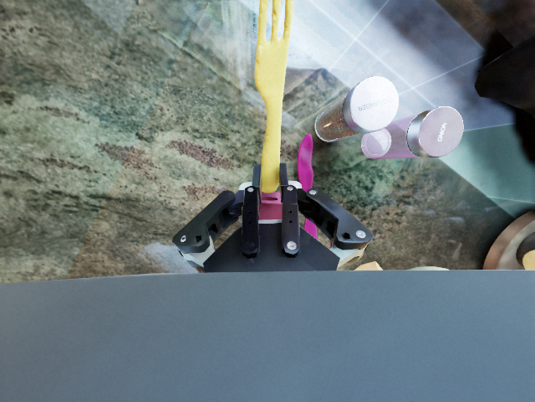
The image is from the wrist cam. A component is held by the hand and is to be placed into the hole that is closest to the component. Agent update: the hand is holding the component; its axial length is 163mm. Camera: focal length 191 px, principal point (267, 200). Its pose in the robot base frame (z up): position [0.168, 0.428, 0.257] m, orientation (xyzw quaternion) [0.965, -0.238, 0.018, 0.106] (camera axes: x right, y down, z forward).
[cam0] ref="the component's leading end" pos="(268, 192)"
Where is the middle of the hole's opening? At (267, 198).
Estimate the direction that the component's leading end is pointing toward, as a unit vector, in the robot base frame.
[-0.36, -0.75, -0.55]
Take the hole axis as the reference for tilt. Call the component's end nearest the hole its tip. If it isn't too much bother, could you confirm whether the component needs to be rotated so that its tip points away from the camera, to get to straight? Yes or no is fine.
No
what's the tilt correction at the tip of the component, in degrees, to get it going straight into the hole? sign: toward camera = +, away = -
+2°
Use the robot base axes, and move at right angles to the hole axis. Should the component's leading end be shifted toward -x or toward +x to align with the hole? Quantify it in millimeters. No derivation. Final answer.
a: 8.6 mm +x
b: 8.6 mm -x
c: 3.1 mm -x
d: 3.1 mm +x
c
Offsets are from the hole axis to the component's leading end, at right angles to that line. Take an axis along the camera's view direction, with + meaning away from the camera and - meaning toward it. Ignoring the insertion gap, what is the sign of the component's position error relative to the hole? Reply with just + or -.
+
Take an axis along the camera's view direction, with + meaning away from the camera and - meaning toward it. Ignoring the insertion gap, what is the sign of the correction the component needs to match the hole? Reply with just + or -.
-
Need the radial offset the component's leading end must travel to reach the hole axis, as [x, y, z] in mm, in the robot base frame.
[-3.1, -2.8, 6.3]
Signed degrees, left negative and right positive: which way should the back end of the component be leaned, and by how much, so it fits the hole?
+7°
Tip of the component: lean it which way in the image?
Left
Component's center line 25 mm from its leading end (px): (269, 175)
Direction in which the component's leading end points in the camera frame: [-0.02, 0.71, 0.71]
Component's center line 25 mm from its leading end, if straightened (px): (272, 175)
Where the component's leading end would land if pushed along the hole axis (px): (268, 194)
